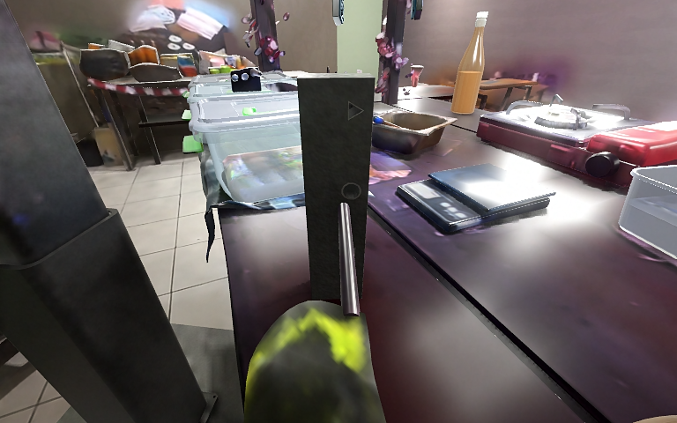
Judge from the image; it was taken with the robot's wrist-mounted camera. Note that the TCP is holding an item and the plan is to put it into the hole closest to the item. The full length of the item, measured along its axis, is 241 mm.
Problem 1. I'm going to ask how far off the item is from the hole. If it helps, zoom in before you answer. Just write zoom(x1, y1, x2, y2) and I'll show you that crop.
zoom(300, 160, 400, 260)
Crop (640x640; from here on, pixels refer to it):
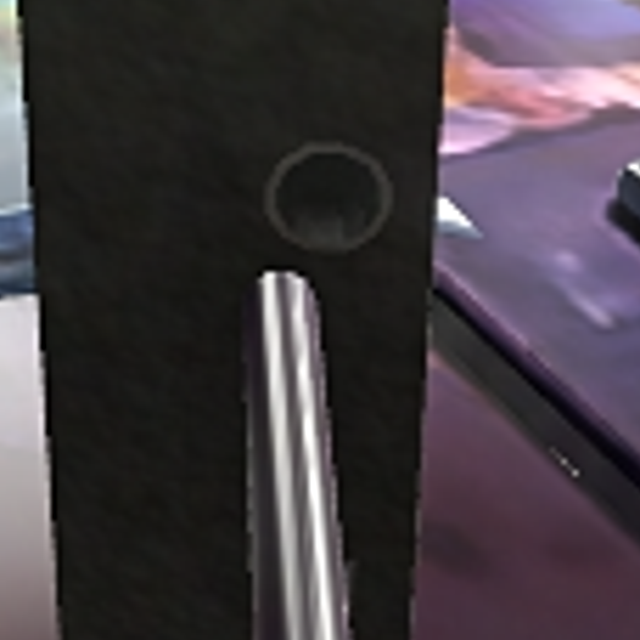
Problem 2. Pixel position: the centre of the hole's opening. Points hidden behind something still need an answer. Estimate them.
[328, 198]
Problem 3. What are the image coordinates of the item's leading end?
[278, 302]
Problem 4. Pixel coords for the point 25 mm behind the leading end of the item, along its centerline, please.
[295, 435]
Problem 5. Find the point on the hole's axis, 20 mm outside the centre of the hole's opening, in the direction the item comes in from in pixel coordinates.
[342, 283]
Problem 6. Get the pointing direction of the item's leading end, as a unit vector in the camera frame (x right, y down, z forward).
[-0.05, -0.52, 0.85]
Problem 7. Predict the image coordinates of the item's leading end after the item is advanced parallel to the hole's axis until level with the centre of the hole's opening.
[270, 224]
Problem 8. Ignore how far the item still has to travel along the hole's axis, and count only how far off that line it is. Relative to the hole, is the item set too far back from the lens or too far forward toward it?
Too far back from the lens, 2 mm.
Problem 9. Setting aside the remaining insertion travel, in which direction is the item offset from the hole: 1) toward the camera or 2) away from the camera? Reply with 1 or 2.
2
